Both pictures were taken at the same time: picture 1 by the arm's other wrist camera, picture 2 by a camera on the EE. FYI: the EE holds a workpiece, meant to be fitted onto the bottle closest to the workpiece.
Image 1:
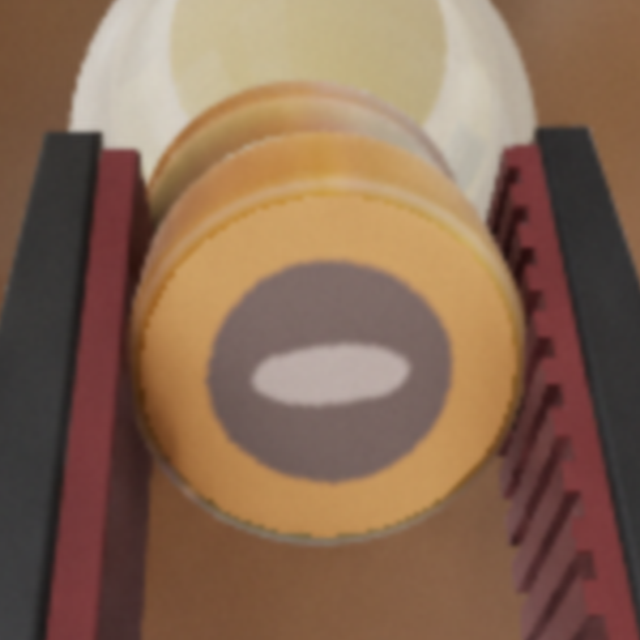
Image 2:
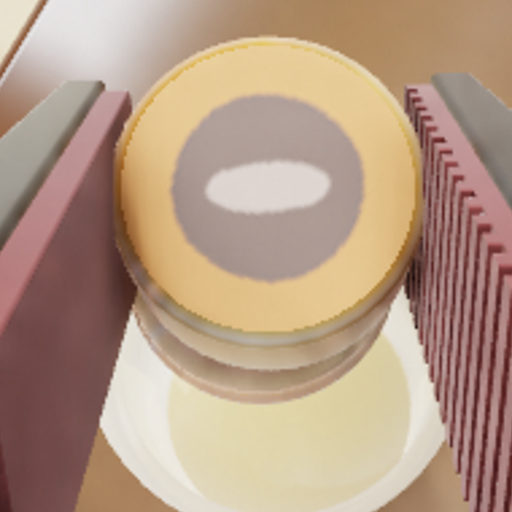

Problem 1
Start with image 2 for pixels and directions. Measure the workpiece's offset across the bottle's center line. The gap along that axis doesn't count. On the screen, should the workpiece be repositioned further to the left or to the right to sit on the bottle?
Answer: It should be repositioned further to the left.
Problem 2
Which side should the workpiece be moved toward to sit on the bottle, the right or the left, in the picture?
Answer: left
